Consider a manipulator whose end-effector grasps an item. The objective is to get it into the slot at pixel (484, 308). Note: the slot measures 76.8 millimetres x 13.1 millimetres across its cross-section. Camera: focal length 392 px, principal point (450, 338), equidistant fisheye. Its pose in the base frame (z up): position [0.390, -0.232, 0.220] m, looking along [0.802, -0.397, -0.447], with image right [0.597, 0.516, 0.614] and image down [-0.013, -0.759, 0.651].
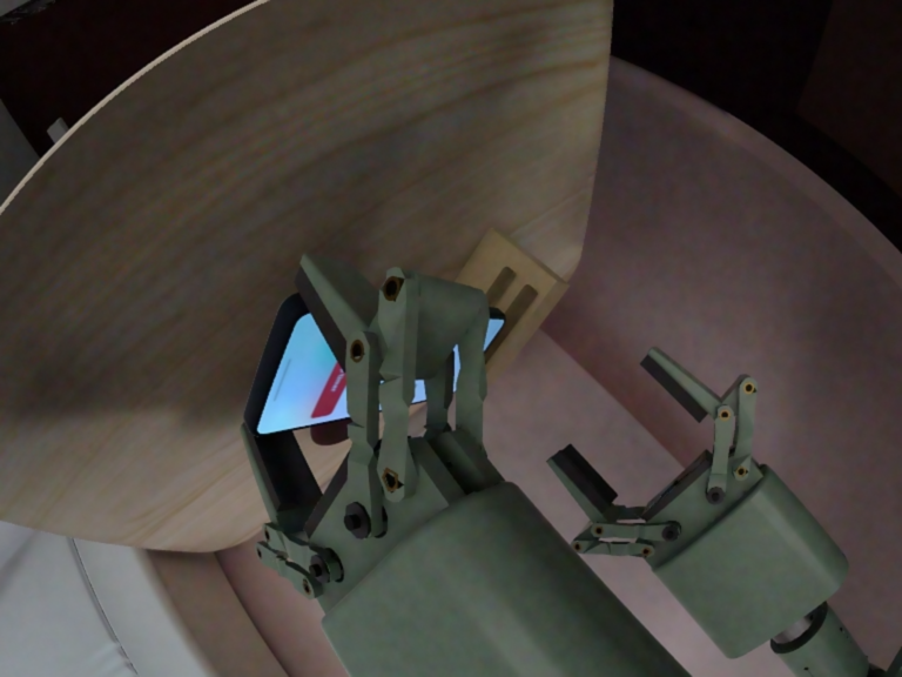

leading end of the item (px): (476, 353)
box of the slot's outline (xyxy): [453, 264, 517, 350]
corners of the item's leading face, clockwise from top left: (497, 311), (508, 320), (456, 391), (448, 382)
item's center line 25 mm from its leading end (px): (456, 355)
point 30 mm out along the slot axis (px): (462, 306)
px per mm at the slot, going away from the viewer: 1.1
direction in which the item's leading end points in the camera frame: [0.57, -0.02, 0.82]
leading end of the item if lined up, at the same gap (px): (461, 306)
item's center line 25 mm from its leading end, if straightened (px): (455, 354)
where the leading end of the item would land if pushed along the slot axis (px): (498, 351)

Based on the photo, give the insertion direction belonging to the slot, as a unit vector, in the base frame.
[1.00, 0.00, 0.00]

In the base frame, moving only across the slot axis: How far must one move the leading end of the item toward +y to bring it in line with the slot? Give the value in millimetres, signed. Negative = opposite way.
17

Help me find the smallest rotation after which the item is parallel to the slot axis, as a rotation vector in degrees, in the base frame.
[0, -2, 1]

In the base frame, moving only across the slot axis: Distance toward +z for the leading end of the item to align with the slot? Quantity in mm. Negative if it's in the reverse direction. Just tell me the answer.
-31

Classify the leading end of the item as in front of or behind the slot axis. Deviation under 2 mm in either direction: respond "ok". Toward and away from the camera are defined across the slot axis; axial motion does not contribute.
in front

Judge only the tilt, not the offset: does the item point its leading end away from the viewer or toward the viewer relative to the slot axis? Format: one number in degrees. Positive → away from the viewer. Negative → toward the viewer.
2

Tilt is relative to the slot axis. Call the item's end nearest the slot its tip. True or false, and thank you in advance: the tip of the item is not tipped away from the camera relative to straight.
False
